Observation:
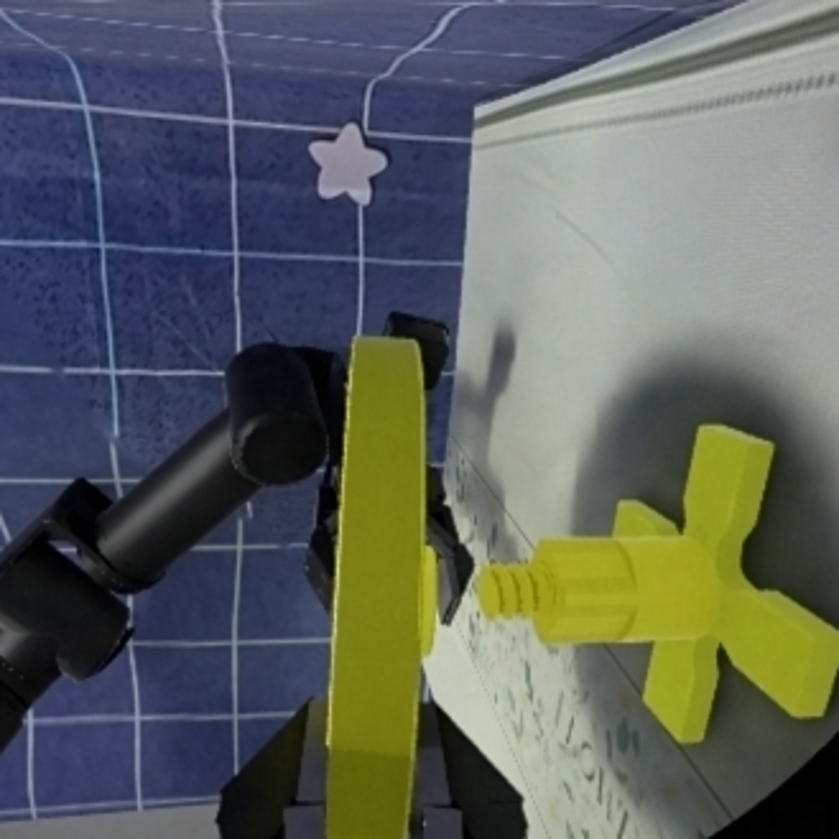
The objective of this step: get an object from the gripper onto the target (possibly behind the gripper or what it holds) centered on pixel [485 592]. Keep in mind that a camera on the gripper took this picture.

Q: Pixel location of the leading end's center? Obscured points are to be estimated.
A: (430, 601)

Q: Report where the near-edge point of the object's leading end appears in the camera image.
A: (437, 600)

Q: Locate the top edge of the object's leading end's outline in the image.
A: (432, 547)

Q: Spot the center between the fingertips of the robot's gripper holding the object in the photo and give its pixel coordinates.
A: (370, 746)

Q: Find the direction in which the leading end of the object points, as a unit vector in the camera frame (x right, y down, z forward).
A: [1.00, 0.05, 0.07]

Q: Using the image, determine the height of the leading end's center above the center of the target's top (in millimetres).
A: 20.3 mm

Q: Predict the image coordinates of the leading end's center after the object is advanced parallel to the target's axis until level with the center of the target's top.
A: (481, 599)

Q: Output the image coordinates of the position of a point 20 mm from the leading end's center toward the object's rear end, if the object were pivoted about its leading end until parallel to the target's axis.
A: (378, 602)

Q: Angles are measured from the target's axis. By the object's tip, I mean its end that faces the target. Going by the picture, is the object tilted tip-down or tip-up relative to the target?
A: tip-down

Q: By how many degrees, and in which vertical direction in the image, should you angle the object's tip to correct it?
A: 4° up

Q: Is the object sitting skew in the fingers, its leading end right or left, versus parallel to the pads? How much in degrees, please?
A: Right, 90°

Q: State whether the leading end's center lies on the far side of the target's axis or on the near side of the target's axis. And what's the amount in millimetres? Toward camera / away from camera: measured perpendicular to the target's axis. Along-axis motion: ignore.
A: Unclear from this view: somewhere between 2.0 mm to the far side and 15.0 mm to the far side. A closer look or another angle would help.

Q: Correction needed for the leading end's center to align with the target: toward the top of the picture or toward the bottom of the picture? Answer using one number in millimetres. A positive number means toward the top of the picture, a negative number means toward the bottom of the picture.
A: 2.6

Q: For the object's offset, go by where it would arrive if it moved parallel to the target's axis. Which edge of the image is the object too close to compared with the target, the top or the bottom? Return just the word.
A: bottom

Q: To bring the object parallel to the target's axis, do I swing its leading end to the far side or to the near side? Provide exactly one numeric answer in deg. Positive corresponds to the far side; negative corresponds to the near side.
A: 7

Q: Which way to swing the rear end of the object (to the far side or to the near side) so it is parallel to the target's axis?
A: Near side
